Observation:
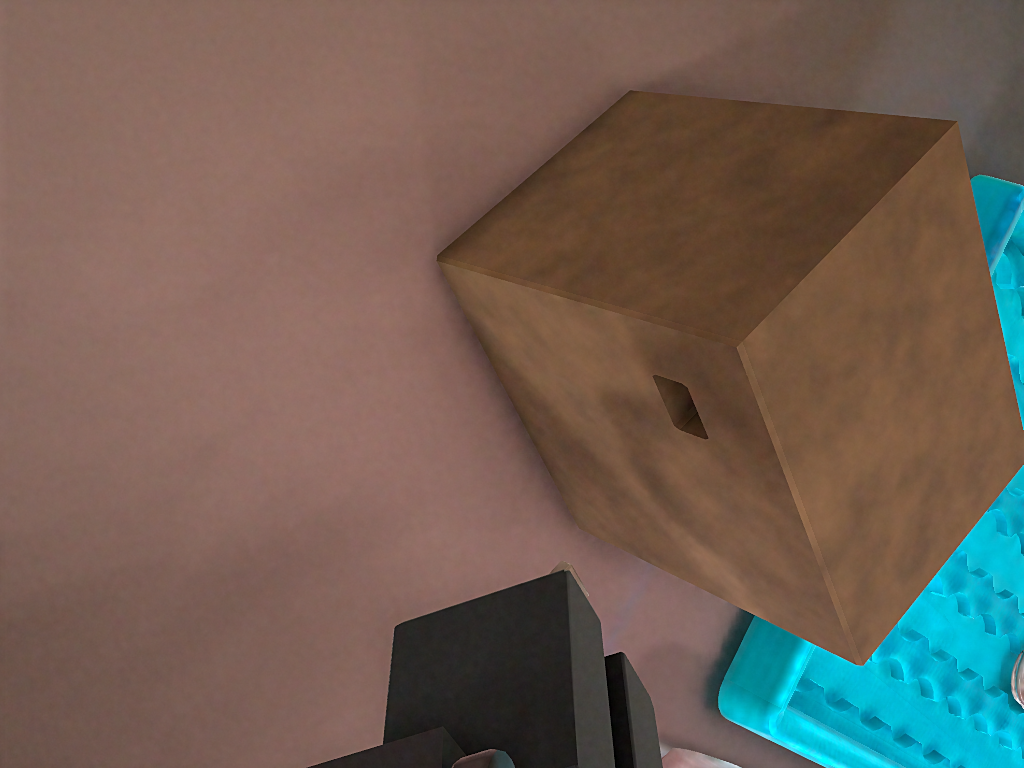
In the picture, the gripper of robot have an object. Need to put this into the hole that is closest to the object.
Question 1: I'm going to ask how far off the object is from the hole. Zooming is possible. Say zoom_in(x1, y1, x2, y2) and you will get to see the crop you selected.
zoom_in(450, 290, 830, 670)
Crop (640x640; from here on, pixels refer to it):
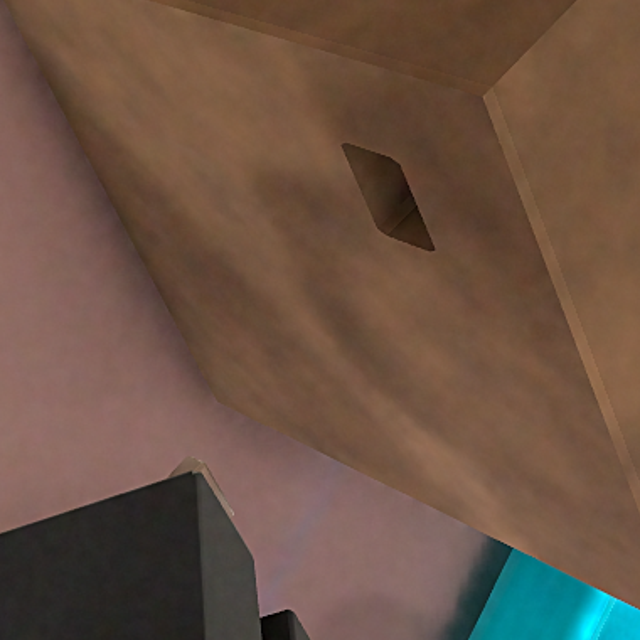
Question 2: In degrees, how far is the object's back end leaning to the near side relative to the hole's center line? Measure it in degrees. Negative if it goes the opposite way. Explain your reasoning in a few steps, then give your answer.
If it were straight, the object would be seen about 73° from end-on
It's seen about 72° from end-on
Its back end leans 73 - 72 = 1° to the near side, so its leading end points to the far side
Answer: 1
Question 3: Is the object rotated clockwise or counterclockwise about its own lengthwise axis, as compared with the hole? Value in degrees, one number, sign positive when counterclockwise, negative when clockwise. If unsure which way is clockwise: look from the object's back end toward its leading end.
3
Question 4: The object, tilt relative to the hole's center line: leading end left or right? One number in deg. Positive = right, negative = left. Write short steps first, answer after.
Leading end at (212, 483)
10 mm back along its center line: (82, 625)
If it were straight, that would be at (79, 623)
The difference has a component of 3.2 px right
At about 20.39 px/mm, that's 3.2 / 20.39 = 0.2 mm
Its back end leans asin(0.2 / 10) = 1° that way, so its leading end points left
Answer: -1
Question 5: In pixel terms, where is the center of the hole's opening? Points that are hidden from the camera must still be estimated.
(388, 197)
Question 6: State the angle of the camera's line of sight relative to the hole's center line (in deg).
64
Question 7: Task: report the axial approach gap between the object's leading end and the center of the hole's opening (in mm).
18.9
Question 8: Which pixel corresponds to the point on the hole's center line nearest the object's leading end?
(158, 433)
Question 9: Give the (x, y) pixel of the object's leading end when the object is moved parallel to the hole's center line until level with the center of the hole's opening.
(440, 243)
